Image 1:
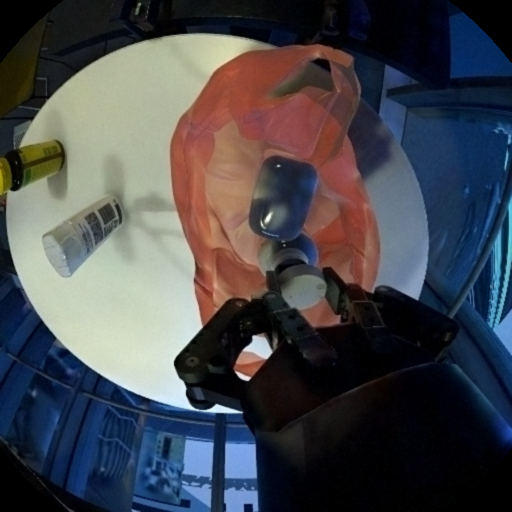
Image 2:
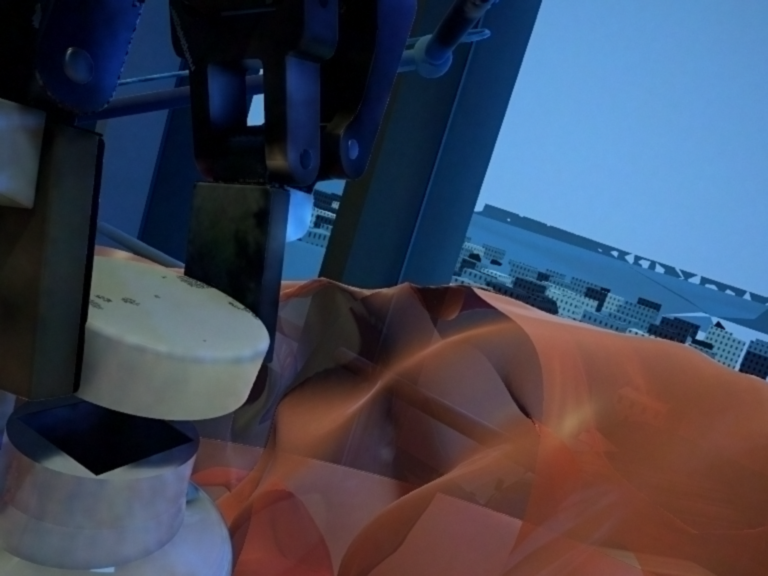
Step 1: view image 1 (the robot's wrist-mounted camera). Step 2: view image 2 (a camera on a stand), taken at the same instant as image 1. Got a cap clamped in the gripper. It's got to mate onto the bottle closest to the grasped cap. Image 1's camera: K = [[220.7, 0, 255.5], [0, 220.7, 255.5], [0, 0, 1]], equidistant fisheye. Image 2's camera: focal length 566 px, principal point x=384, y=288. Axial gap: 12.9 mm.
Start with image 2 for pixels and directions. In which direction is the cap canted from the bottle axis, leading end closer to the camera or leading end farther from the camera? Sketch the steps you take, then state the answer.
If it were straight, the cap would be seen about 68° from end-on
It's seen about 65° from end-on
Its tail end leans 68 - 65 = 3° closer to the camera, so its leading end points farther from the camera
Answer: farther

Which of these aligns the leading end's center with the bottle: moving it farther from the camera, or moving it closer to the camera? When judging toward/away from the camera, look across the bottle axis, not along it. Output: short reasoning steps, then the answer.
Image 2: leading end at x=143, y=357, bottle at x=110, y=428
Image 1: leading end at x=299, y=283, bottle at x=292, y=274
Let g be the gap along the axis, d the offset away from image 2's camera, and s the offset to the right in image 2
s ≈ 2.5 mm
In image 2 it looks 12.8 mm out along the axis: 0.88 g + 0.48 d - 0.01 s = 12.8
In image 1 it looks 3.9 mm across the axis (right is positive): 0.84 d + 0.55 s = 3.9
Solving: g = 12.9 mm, d = 3.0 mm
Answer: closer
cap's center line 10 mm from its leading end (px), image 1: x=301, y=292
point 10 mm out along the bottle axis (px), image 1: x=293, y=282
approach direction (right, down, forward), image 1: [-0.01, -0.53, 0.85]
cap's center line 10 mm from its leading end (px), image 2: x=162, y=308
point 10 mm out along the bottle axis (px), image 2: x=123, y=377
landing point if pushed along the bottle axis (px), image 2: x=127, y=422
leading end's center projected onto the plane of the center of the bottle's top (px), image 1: x=296, y=273
